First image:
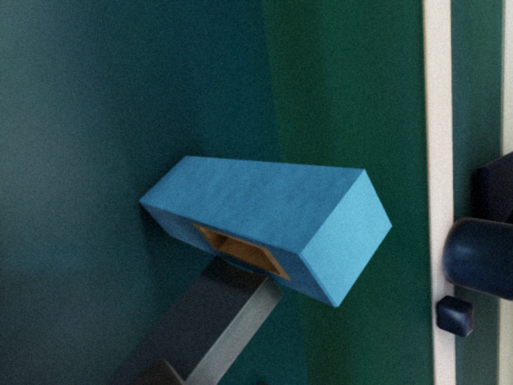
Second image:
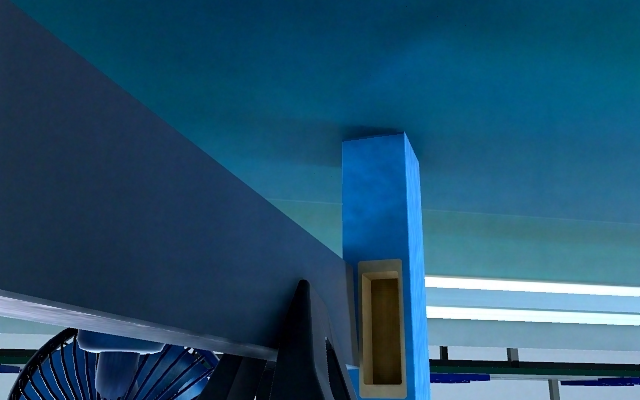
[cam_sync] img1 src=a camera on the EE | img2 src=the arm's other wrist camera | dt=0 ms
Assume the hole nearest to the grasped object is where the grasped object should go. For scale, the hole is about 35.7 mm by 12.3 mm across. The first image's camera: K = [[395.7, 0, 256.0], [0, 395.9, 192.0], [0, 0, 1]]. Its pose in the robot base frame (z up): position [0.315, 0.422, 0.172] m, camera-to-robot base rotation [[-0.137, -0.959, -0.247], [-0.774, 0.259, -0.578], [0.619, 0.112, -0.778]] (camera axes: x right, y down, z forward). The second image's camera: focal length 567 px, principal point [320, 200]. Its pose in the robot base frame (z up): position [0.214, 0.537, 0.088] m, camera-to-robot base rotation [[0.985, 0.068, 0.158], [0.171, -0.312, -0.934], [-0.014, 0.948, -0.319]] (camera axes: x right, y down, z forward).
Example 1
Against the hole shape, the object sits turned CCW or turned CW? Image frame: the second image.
CCW

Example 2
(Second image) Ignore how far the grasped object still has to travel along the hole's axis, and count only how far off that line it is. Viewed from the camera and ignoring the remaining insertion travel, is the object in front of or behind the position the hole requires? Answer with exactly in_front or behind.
behind

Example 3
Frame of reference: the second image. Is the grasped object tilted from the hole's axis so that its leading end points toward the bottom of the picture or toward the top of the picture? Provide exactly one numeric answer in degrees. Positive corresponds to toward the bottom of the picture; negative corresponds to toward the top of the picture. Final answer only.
1

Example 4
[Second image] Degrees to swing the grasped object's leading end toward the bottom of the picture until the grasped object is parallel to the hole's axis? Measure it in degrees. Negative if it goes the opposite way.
-1

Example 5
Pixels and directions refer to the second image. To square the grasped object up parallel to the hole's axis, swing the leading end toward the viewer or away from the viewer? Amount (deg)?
Away, 1°

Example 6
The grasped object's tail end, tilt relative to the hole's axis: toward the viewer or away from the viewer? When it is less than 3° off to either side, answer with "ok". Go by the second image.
ok
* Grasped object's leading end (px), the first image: [247, 272]
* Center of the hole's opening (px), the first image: [236, 248]
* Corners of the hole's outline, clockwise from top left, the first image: [198, 226], [261, 248], [280, 274], [217, 249]
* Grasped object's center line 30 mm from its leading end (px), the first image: [189, 343]
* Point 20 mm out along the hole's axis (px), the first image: [195, 296]
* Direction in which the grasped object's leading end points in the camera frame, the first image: [0.62, -0.69, 0.37]
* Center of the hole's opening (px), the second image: [381, 326]
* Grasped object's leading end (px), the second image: [342, 317]
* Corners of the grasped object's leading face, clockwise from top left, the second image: [325, 269], [353, 265], [360, 368], [330, 371]
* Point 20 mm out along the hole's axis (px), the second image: [365, 319]
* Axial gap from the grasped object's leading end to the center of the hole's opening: 1.1 mm
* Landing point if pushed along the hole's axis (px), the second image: [343, 317]
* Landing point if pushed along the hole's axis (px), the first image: [249, 270]
